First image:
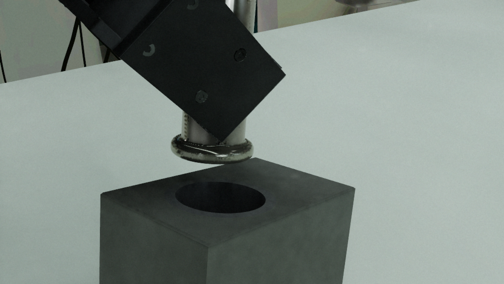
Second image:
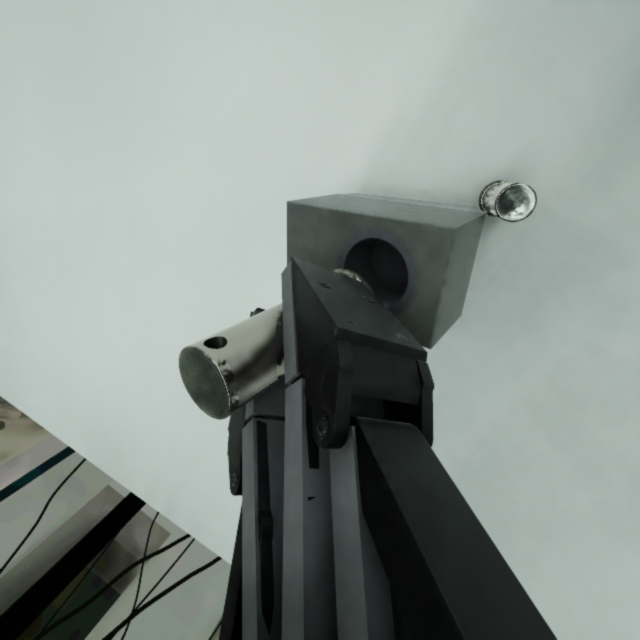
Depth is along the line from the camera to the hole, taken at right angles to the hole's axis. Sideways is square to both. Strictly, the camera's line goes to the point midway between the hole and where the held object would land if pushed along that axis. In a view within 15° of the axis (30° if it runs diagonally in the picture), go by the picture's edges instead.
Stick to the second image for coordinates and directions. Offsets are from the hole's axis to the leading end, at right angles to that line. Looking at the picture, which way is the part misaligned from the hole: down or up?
Down

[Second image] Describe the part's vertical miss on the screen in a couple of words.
Too far down

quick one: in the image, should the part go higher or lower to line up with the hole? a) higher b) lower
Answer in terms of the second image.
a

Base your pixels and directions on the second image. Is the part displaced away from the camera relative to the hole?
Yes
